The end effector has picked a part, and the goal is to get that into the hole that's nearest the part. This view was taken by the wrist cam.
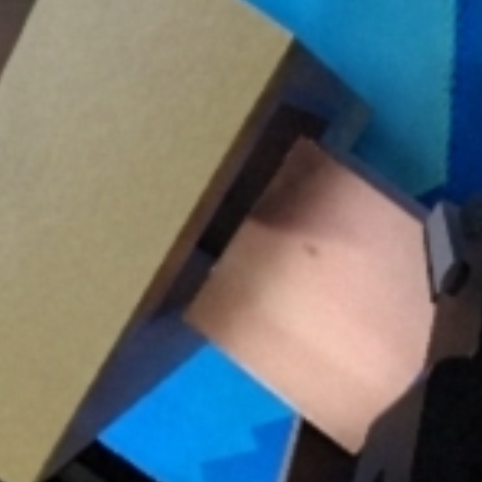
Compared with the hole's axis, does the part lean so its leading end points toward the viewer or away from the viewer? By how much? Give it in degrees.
Away, 5°
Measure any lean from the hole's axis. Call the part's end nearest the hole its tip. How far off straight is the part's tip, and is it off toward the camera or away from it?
5°, away from the camera
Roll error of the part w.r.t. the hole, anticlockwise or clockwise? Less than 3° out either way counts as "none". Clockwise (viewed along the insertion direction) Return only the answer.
none
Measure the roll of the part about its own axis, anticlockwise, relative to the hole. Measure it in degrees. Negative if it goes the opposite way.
-1
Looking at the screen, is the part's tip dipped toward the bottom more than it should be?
No
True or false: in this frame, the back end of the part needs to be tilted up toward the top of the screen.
True
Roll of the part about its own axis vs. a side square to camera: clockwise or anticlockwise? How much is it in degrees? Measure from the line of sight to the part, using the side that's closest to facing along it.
Anticlockwise, 14°
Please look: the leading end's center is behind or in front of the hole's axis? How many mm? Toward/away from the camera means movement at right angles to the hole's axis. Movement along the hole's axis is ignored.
Can't tell exactly from this view: somewhere between 9.0 mm behind and 24.0 mm behind. A closer look or another angle would help.
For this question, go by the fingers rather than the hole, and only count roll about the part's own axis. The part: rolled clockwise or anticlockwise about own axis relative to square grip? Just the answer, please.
Clockwise
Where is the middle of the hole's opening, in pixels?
(253, 207)
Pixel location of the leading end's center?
(277, 224)
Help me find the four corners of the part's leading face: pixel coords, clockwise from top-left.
(300, 133), (352, 153), (262, 285), (178, 319)
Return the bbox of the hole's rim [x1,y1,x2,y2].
[147, 101, 331, 325]
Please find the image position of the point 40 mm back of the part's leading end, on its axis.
(403, 319)
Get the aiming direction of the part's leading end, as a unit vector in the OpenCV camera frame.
[-0.80, -0.60, 0.06]
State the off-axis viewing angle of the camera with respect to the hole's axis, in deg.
78°
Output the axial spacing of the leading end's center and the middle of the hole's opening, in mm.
5.1 mm
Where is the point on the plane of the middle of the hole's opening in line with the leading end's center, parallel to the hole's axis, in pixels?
(260, 213)
